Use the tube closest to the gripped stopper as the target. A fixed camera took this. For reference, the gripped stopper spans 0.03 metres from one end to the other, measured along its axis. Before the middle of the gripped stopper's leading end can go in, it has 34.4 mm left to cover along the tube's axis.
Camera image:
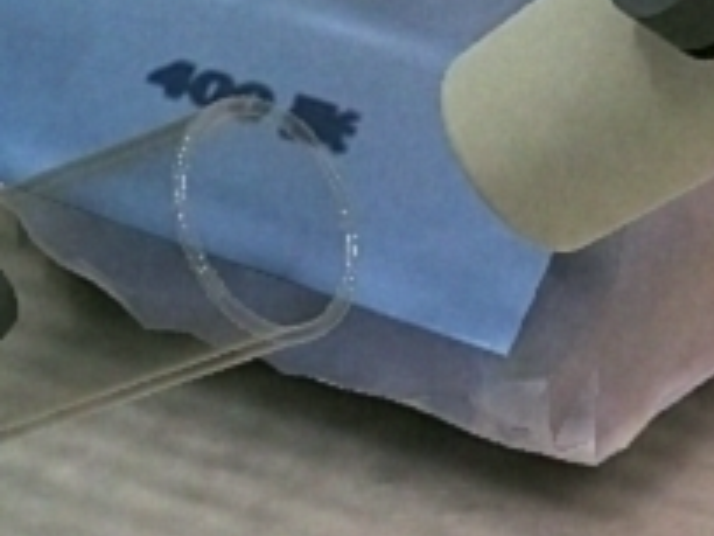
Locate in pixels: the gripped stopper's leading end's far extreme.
(561, 143)
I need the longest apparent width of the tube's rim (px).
222 px
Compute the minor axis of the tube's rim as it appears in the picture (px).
145 px
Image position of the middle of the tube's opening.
(273, 217)
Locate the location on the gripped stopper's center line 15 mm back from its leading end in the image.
(669, 57)
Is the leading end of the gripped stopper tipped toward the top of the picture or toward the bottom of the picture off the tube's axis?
Down
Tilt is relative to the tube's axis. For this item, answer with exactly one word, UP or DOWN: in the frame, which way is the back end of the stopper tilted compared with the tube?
UP
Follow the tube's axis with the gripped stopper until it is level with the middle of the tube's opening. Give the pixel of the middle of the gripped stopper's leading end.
(171, 283)
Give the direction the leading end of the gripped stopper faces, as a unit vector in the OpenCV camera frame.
[-0.81, 0.46, 0.37]
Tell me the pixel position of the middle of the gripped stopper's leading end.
(510, 158)
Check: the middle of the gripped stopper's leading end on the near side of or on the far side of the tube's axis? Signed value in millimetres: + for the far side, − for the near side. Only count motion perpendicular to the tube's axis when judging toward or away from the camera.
-14
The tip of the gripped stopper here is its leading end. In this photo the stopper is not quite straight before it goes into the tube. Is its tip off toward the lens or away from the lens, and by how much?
Toward the lens, 9°
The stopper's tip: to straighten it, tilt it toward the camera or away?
Away, by 9°.
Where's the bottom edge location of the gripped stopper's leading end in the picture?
(568, 256)
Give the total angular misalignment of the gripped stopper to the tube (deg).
14 degrees
